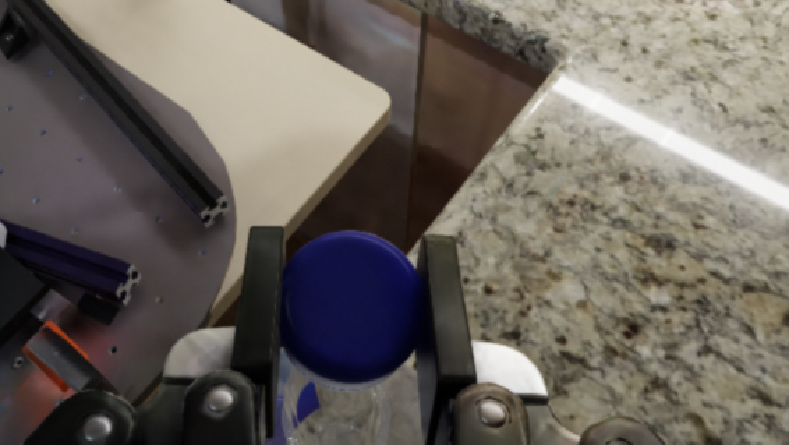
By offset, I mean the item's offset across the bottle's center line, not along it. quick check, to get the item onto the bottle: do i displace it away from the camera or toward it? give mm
toward the camera, 6.7 mm
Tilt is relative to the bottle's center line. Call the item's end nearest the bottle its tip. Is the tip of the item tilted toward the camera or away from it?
away
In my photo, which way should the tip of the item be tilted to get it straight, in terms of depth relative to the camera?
Toward the camera
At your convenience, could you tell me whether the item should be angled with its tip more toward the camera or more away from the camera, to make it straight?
Toward
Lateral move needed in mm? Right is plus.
-5.7 mm
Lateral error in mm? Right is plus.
5.7 mm
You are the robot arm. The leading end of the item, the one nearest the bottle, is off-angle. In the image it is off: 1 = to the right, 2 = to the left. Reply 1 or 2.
2
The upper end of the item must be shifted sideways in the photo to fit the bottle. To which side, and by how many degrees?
Left, 3.6°
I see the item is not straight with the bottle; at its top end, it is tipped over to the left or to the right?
It is tipped to the right.
